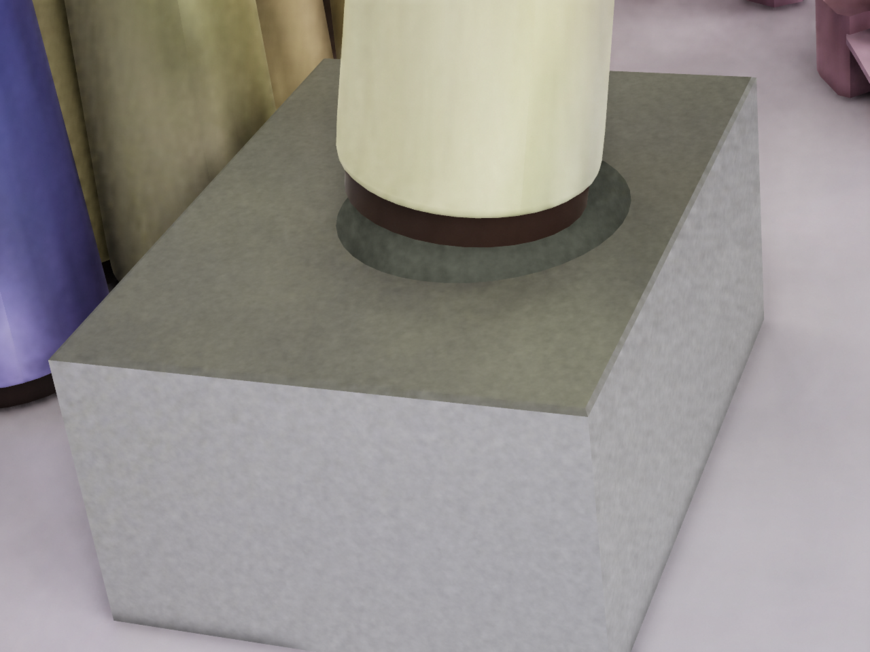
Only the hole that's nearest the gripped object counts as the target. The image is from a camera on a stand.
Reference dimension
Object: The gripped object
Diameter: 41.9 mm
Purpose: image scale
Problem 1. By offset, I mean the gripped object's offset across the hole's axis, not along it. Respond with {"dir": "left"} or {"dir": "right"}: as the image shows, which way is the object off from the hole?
{"dir": "left"}
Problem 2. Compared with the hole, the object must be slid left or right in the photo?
Right
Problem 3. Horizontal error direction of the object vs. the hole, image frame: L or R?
L
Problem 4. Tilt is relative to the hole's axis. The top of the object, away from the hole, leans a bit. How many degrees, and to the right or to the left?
9° to the right
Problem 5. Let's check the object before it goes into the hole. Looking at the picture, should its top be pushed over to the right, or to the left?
Left
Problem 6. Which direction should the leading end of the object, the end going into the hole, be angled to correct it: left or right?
right
